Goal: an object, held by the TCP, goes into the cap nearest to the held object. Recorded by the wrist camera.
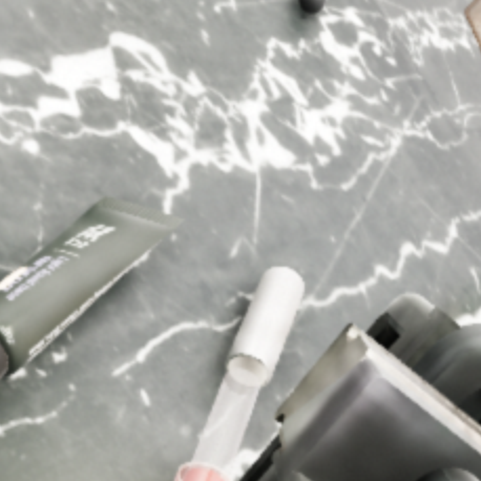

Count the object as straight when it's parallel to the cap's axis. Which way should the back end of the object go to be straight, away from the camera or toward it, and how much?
Away from the camera, 3 degrees.
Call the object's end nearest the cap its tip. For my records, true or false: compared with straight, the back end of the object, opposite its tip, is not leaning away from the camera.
True
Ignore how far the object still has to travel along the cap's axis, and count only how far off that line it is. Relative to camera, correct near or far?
Far
